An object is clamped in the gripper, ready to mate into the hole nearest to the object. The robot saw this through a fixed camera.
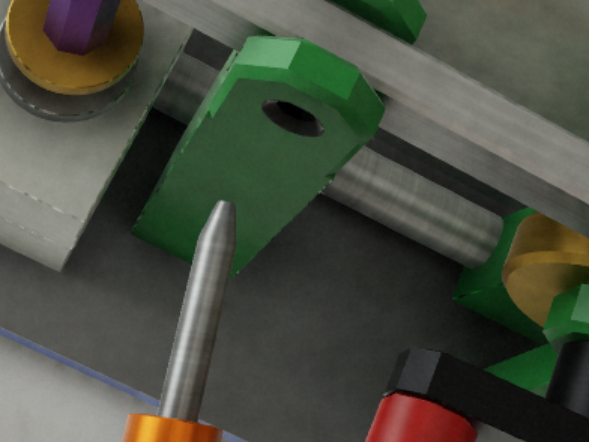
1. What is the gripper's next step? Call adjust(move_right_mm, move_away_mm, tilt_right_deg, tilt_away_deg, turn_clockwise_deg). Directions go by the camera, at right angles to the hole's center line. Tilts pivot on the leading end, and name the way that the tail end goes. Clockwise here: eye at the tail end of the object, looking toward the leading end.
adjust(3.3, -8.9, -14, -6, 0)
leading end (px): (226, 203)
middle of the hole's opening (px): (292, 118)
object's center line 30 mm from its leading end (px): (181, 400)
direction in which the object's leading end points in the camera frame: [0.15, -0.92, 0.37]
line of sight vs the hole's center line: 67°
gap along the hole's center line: 13.9 mm
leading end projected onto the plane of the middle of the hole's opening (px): (264, 129)
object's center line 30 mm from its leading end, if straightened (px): (135, 382)
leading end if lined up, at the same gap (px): (254, 195)
